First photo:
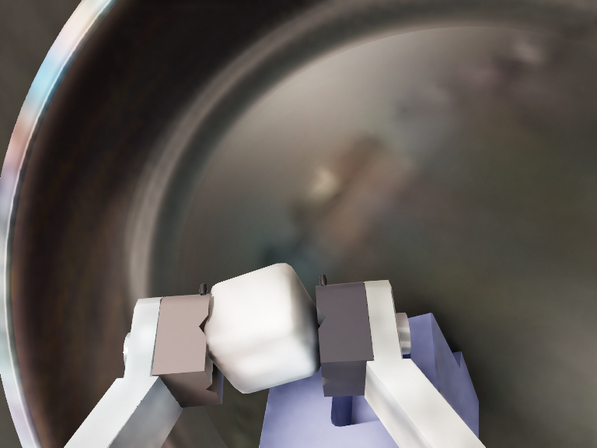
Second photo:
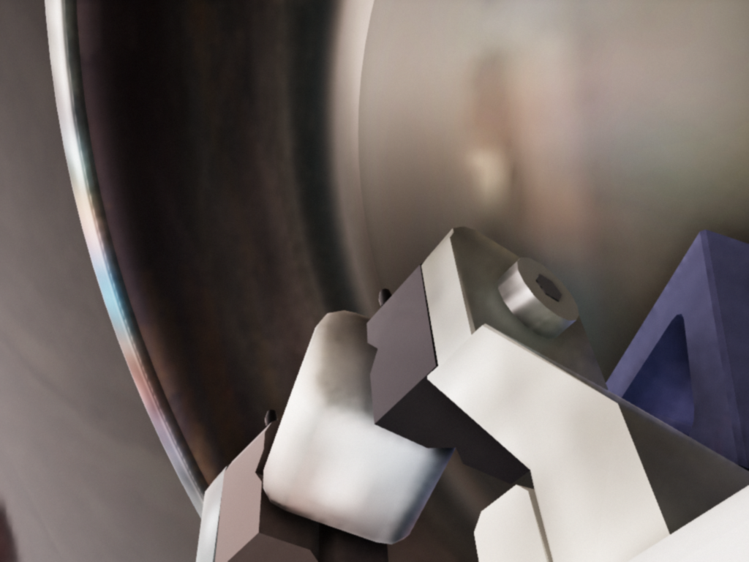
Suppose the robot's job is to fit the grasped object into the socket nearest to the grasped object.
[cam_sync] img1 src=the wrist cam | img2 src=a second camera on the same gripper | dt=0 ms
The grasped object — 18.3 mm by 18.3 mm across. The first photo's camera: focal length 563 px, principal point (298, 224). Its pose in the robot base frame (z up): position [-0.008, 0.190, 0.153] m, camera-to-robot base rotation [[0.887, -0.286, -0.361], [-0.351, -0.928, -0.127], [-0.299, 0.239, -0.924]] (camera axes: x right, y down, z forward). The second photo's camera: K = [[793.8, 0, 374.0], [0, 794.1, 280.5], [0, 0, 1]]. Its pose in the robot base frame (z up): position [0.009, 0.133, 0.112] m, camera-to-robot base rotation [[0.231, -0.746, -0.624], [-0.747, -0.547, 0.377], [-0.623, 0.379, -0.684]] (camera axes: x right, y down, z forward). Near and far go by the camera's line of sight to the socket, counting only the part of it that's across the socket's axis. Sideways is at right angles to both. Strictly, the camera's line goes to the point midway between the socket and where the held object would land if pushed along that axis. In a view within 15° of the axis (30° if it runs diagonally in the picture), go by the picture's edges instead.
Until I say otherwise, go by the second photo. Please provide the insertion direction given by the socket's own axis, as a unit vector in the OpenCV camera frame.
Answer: [0.94, 0.33, -0.04]
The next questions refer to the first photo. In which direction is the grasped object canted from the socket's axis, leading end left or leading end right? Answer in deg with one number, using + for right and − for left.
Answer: -2
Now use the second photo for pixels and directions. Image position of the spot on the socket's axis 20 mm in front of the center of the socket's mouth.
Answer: (473, 359)
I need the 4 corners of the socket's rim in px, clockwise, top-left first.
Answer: (682, 304), (696, 428), (611, 539), (610, 414)
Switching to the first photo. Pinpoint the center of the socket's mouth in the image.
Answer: (371, 383)
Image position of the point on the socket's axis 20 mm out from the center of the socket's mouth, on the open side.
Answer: (334, 327)
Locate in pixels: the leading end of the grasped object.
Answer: (283, 354)
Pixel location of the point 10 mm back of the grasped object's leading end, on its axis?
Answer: (262, 325)
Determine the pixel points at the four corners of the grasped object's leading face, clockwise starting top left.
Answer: (246, 334), (320, 312), (325, 377), (242, 399)
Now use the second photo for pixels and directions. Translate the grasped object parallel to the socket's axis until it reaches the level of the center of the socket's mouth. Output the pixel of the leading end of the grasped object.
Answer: (603, 508)
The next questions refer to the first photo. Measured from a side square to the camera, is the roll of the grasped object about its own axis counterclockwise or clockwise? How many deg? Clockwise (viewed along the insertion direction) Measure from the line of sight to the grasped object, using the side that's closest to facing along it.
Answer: 27° clockwise
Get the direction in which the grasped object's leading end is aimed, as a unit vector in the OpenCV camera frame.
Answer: [0.39, 0.71, 0.58]
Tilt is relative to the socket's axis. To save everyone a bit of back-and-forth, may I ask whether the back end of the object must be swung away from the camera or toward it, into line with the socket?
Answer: Away
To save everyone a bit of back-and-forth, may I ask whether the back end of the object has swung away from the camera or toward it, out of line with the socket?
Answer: Toward
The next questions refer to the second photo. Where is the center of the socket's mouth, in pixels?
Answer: (647, 420)
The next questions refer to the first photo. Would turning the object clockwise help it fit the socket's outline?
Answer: Yes.
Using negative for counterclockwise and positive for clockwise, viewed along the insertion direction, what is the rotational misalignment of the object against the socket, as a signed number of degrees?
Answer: -7°
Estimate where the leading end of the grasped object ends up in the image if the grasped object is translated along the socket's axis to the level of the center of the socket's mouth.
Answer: (323, 407)
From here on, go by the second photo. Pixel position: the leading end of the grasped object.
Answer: (439, 450)
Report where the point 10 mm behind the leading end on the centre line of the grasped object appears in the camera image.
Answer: (357, 421)
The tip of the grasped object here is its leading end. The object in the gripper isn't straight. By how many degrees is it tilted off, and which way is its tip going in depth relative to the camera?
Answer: 5°, tip away from the camera
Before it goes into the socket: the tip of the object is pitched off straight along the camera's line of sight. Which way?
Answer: Away from the lens
